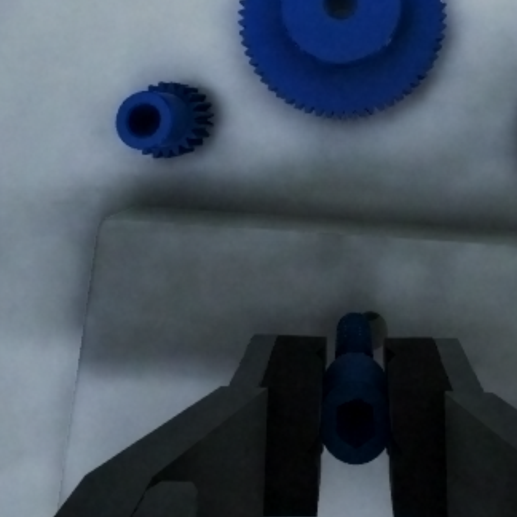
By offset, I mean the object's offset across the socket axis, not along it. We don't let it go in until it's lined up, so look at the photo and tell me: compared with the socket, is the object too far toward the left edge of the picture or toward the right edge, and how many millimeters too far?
Toward the left edge, 4.2 mm

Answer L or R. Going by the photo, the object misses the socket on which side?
L

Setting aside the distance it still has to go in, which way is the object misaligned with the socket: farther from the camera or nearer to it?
Nearer

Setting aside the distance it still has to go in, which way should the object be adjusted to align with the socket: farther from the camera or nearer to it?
Farther

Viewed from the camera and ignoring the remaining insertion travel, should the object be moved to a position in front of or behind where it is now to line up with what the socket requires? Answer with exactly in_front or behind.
behind
